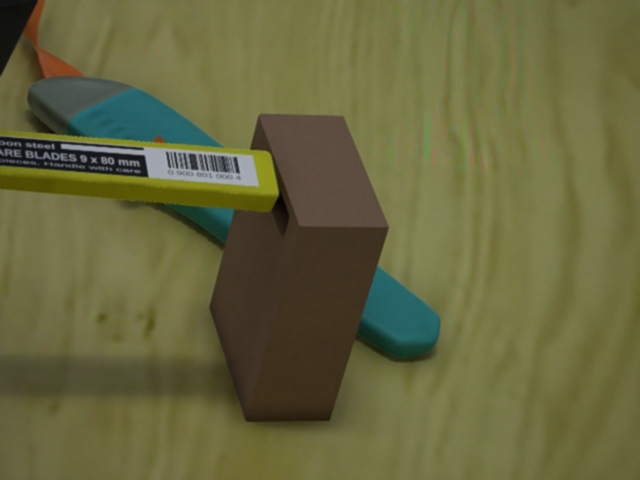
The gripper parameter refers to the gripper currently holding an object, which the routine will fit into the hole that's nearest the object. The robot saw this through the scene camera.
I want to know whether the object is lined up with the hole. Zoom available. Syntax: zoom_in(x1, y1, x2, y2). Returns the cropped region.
zoom_in(40, 20, 360, 340)
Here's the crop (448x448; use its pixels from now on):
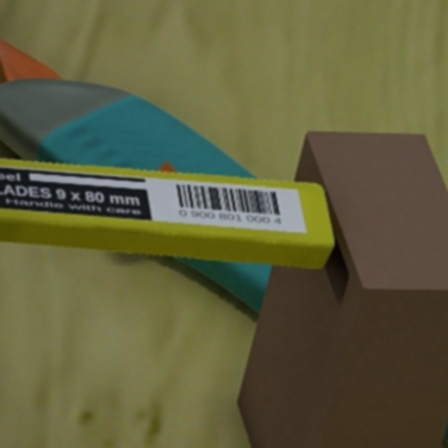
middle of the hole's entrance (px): (334, 263)
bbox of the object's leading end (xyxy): [312, 181, 337, 271]
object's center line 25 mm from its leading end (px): (206, 216)
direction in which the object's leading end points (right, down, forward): [0.93, 0.07, 0.36]
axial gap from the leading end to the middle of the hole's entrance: 3.1 mm
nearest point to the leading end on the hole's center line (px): (319, 263)
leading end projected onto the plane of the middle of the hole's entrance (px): (339, 226)
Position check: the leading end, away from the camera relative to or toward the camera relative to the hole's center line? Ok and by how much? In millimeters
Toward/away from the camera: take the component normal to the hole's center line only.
toward, 2.7 mm
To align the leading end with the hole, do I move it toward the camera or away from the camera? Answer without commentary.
away
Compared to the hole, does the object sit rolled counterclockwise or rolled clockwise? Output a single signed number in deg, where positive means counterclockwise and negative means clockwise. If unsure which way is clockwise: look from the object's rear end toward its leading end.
-11
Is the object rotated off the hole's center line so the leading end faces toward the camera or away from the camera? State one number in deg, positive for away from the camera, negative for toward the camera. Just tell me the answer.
2
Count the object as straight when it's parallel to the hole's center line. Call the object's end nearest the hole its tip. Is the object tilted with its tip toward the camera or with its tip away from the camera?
It's tilted 2° with its tip away from the camera.
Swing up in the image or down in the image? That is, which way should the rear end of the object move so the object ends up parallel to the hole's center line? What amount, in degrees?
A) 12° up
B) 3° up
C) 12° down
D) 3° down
D
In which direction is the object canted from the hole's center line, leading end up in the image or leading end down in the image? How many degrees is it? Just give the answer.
down, 3°
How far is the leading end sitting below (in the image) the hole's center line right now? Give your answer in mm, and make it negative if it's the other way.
-7.5
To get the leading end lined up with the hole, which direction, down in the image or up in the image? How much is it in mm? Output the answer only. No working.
down, 7.5 mm
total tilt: 4°
